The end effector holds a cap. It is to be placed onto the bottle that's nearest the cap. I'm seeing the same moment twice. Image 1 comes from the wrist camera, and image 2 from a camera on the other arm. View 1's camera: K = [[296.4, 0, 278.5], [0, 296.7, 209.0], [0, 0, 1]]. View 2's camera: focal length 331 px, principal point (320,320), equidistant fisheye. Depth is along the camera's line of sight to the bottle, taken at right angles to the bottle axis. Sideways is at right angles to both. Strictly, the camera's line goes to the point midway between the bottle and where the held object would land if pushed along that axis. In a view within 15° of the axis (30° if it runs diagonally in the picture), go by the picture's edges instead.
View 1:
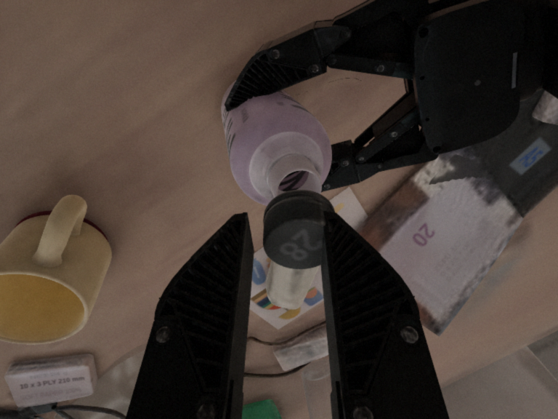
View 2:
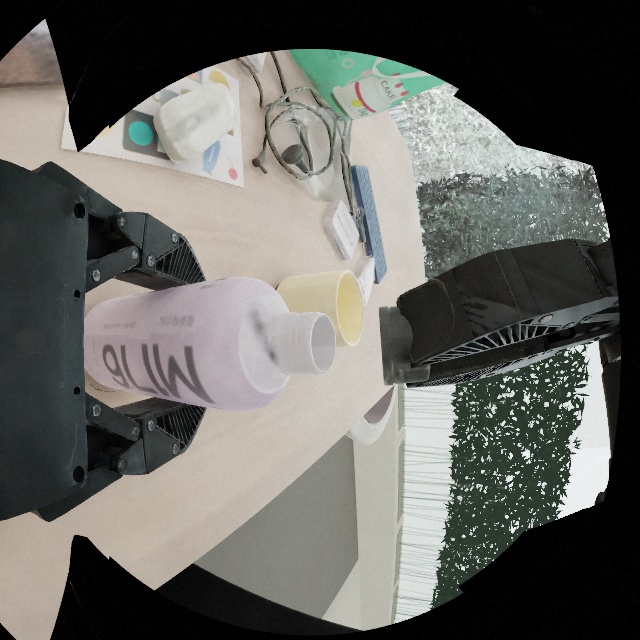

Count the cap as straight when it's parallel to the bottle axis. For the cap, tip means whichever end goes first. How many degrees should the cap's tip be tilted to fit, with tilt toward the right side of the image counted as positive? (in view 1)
-15°
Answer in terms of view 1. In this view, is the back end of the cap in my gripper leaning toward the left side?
Yes
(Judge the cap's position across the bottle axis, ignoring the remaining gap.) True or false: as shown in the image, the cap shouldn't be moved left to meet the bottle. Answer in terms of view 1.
True
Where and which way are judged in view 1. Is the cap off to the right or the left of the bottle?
It's off to the left.
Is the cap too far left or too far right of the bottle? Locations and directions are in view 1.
left
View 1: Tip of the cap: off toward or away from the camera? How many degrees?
Toward, 3°
